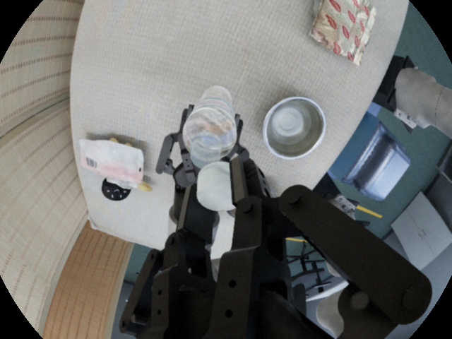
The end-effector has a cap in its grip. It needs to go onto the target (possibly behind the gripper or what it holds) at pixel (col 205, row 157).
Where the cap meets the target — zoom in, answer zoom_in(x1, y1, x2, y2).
zoom_in(170, 70, 290, 190)
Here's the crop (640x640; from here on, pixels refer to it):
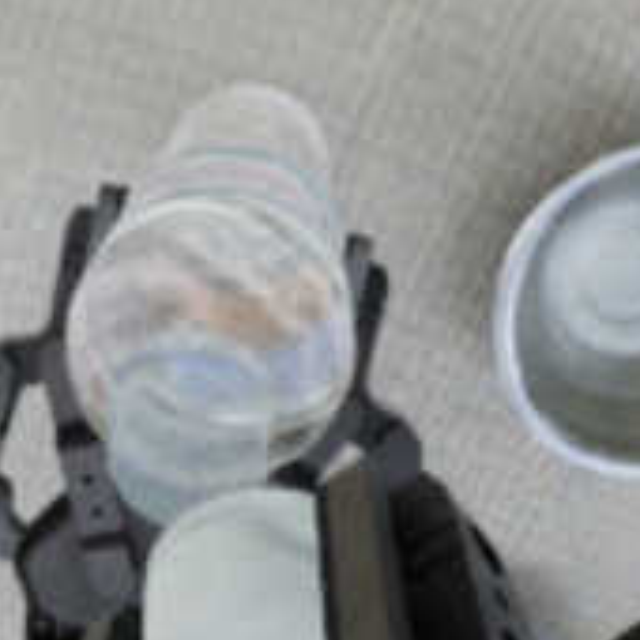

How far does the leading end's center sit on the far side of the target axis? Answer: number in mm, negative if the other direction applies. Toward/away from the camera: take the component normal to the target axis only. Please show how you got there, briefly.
Leading end at (268, 584), target at (187, 465)
Gap along the axis ≈ 31.0 mm
Pushed straight on, it lands at (271, 456)
Its miss has a component of 18.4 px to the near side
Scale that way ≈ 5.51 px/mm
Offset = 18.4 / 5.51 = 3.3 mm
=> -3.3

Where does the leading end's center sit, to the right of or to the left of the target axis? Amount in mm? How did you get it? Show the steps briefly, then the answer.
Leading end at (268, 584), target at (187, 465)
Gap along the axis ≈ 31.0 mm
Pushed straight on, it lands at (271, 456)
Its miss has a component of 83.3 px right
Scale that way ≈ 6.48 px/mm
Offset = 83.3 / 6.48 = 12.9 mm
=> Right, 12.9 mm

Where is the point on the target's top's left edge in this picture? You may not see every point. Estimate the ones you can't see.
(106, 458)

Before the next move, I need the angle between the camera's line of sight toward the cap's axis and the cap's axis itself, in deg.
44°

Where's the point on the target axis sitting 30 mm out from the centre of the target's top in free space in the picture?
(166, 589)

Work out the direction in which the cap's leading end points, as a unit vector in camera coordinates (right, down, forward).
[-0.05, -0.65, 0.76]

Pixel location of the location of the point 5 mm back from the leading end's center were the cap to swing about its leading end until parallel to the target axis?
(267, 610)
